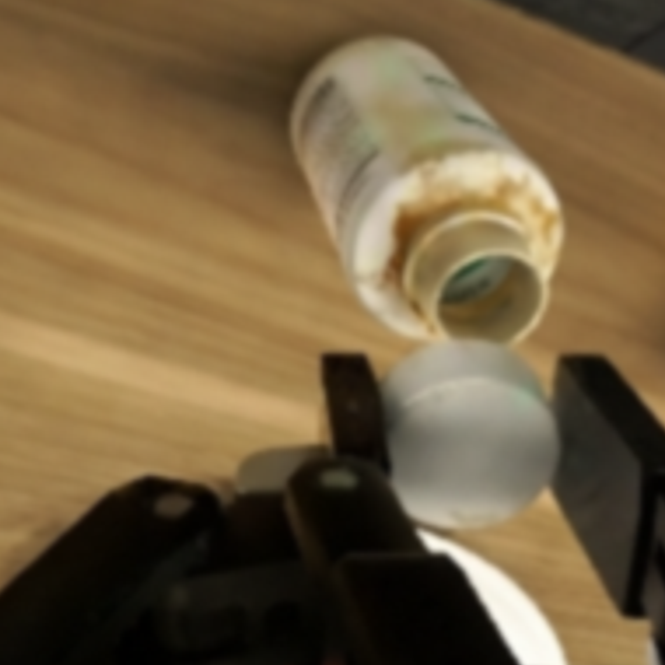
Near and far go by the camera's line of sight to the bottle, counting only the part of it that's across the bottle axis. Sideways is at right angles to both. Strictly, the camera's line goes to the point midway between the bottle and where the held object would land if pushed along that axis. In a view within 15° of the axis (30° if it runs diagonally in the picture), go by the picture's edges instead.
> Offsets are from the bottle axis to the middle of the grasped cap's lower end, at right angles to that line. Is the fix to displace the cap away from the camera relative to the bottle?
Yes
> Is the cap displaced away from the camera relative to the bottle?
No
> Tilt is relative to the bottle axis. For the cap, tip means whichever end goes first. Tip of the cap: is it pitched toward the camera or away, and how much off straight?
Away, 5°
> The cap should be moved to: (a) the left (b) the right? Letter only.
b
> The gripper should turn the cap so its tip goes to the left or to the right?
So the tip goes to the left.
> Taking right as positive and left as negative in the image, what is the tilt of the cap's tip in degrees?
4°
